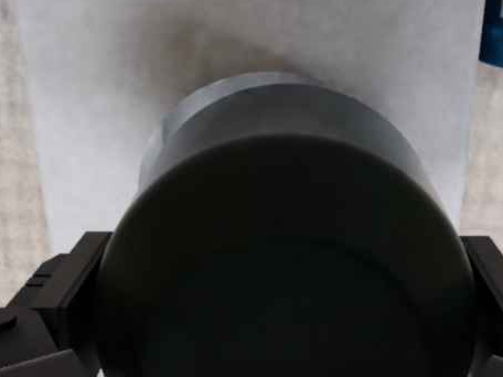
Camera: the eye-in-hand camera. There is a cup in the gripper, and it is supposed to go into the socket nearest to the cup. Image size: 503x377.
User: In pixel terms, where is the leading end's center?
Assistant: x=287, y=231
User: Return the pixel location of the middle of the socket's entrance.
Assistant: x=271, y=198
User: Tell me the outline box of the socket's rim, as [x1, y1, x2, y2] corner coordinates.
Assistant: [139, 71, 406, 307]
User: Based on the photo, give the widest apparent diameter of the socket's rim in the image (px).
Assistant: 269 px
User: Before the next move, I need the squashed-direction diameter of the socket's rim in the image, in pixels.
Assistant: 234 px
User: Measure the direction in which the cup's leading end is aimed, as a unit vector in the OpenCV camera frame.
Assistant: [0.01, -0.17, 0.99]
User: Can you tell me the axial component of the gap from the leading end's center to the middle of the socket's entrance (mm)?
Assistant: 23.7 mm
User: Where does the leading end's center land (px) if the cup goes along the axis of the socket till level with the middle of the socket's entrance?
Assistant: x=289, y=186
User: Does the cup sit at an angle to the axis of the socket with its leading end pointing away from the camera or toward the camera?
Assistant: away
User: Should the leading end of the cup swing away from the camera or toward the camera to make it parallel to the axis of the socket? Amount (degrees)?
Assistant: toward, 13°
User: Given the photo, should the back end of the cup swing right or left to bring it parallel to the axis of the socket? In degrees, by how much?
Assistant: 0°
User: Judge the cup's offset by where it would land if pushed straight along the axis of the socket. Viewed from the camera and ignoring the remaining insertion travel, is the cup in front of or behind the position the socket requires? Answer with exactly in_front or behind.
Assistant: in_front
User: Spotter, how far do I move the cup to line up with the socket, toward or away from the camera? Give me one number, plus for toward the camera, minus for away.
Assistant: -4.3 mm
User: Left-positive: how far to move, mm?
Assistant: 4.8 mm
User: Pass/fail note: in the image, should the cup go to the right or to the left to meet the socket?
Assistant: To the left
